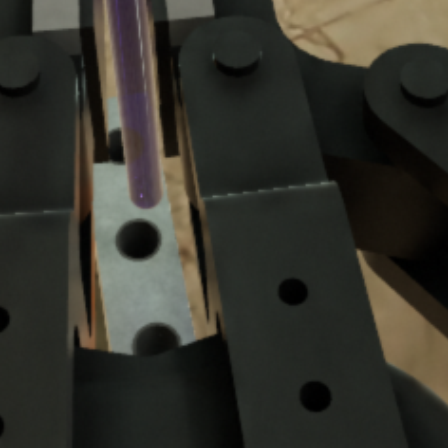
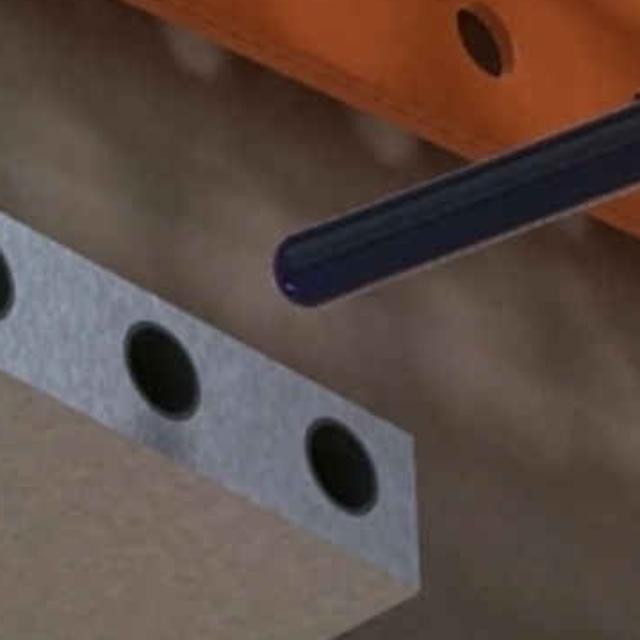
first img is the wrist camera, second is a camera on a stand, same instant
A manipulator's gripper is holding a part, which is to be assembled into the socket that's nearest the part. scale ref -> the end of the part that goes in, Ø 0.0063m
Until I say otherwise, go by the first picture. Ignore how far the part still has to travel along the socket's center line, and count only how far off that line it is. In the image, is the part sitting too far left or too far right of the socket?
Right

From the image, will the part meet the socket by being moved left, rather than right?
Yes

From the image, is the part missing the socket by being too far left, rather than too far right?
No

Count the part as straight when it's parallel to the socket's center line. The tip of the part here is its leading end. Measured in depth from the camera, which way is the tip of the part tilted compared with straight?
Away from the camera

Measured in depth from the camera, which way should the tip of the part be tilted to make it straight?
Toward the camera
